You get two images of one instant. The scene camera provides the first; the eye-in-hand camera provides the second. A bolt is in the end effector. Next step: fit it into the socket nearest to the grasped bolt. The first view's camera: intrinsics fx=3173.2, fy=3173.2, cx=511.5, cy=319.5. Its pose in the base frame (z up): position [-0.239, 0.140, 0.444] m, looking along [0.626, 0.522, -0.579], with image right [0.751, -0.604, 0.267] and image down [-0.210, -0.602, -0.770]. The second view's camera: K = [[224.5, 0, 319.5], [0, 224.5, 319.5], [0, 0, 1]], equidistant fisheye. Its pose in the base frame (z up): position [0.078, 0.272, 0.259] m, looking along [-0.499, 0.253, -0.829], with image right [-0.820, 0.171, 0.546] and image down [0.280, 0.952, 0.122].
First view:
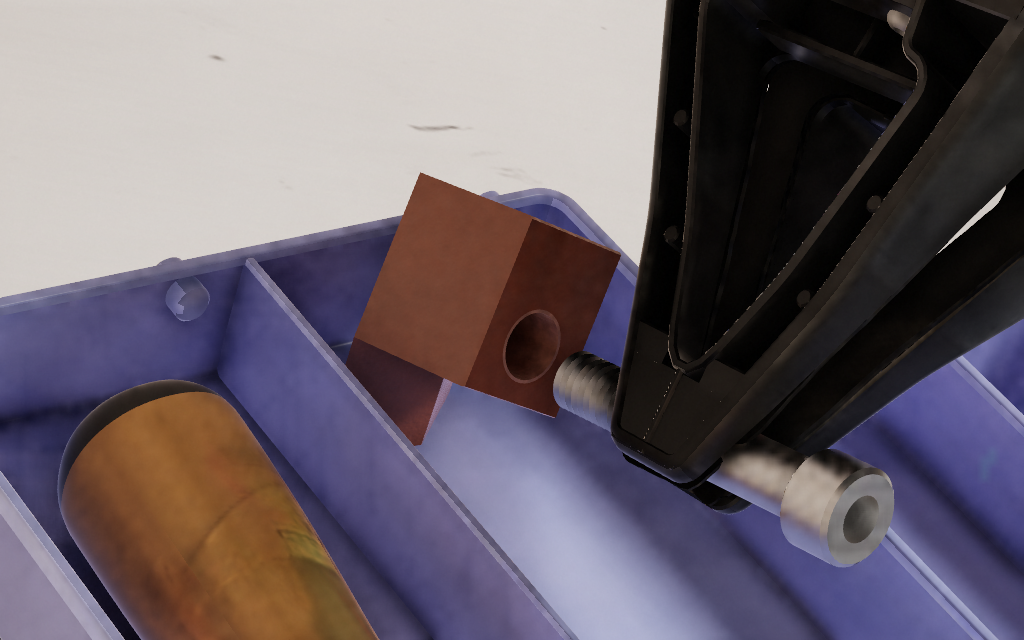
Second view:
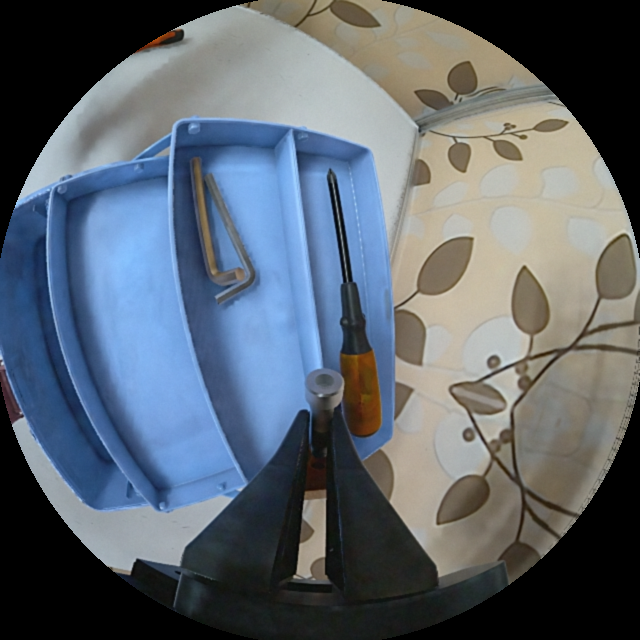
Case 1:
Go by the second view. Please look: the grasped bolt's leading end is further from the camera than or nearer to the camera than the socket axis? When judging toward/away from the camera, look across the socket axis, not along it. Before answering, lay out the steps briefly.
The second view: leading end at (319, 451), socket at (318, 461)
The first view: leading end at (573, 378), socket at (531, 346)
Let g be the gap along the axis, d the offset away from the second view's camera, and s the offset to the right in the second view
s ≈ 0.0 mm
In the second view it looks 5.5 mm out along the axis: 0.37 g + 0.93 d = 5.5
In the first view it looks 7.1 mm out along the axis: 0.72 g - 0.11 d - 0.68 s = 7.1
Solving: g = 10.1 mm, d = 1.9 mm
So: further
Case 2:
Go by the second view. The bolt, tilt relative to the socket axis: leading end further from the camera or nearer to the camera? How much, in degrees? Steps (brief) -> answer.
Leading end at (319, 451)
50 mm back along its center line: (323, 391)
If it were straight, that would be at (324, 394)
The difference has a component of 3.1 px further from the camera
At about 2.14 px/mm, that's 3.1 / 2.14 = 1.4 mm
Its tail end leans asin(1.4 / 50) = 2° that way, so its leading end points nearer to the camera
So: 2 degrees nearer
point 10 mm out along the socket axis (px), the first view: (578, 367)
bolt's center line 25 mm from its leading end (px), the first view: (695, 438)
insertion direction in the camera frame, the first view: [-0.66, -0.28, 0.70]
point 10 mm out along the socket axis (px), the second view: (319, 454)
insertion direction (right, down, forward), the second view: [-0.04, 0.84, 0.53]
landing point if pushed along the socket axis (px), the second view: (318, 458)
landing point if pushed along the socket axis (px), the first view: (525, 357)
